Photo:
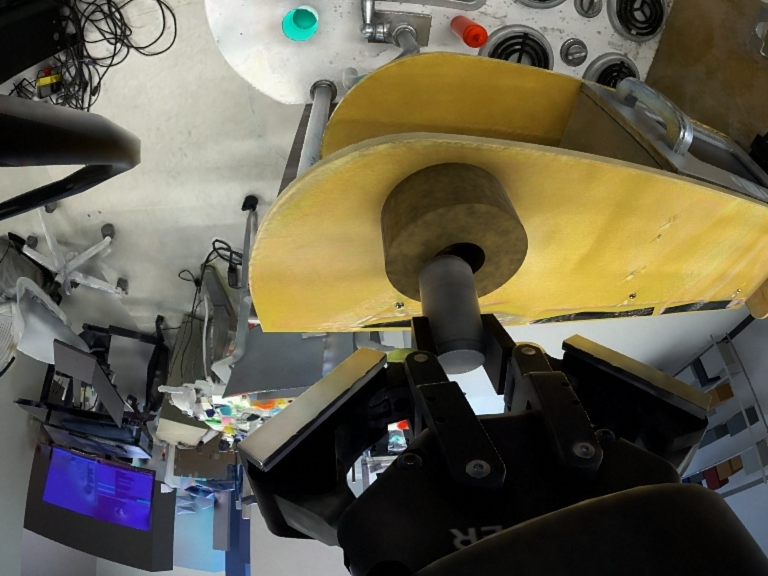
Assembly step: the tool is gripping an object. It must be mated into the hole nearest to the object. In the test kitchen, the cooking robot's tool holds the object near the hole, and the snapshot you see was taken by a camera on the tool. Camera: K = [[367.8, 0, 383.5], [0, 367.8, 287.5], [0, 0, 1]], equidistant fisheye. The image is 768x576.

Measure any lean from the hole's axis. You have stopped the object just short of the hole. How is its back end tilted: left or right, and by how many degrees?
Left, 3°
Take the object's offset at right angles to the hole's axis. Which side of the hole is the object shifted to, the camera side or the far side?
The far side, 1.2 mm.
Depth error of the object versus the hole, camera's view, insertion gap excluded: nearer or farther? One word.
farther
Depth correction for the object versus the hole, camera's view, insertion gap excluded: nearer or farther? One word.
nearer
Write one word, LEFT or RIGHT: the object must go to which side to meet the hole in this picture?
RIGHT
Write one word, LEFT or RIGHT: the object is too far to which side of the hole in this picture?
LEFT
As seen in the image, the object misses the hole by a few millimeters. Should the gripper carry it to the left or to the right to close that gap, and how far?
To the right, 8.3 mm
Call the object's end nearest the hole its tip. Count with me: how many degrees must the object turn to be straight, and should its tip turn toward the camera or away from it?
2 degrees, toward the camera.
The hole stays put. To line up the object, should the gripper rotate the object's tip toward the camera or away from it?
Rotate the tip 2° toward the camera.
